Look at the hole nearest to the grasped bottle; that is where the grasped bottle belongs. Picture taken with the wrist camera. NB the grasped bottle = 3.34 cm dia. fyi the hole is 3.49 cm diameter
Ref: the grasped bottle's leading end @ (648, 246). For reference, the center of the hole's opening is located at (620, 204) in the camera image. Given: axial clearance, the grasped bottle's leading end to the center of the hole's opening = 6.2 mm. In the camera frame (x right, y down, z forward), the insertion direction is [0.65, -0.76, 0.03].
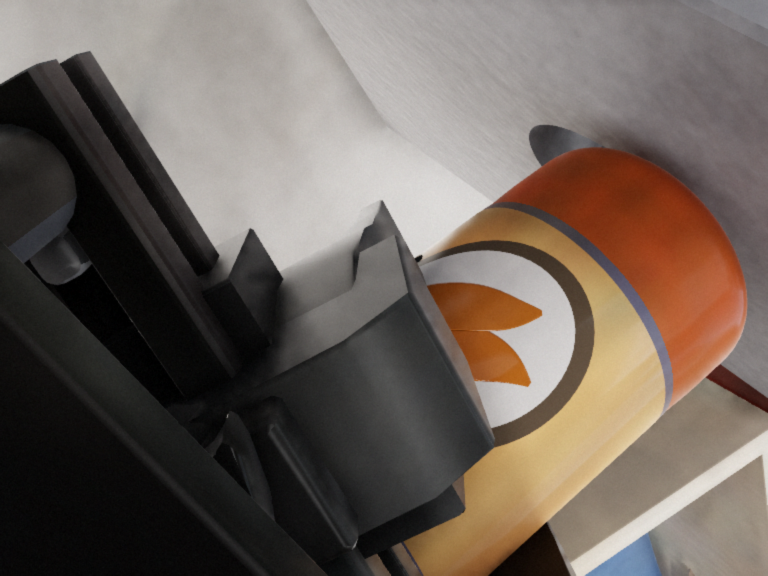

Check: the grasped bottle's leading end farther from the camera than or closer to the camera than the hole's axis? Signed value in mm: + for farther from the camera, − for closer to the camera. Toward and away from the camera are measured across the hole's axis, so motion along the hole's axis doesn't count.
-14.1
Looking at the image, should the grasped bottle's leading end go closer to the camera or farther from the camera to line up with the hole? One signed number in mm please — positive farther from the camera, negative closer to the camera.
14.1
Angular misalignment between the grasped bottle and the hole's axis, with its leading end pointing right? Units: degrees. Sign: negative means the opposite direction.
9
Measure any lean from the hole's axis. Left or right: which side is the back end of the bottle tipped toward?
Left
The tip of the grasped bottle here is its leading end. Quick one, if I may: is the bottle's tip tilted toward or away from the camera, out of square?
Away
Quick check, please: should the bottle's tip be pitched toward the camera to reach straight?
Yes
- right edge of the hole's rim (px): (716, 279)
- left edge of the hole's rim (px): (528, 133)
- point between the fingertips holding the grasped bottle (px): (388, 415)
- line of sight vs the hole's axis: 74 deg
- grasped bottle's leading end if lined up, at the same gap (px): (593, 235)
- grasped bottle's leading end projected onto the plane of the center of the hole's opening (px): (678, 210)
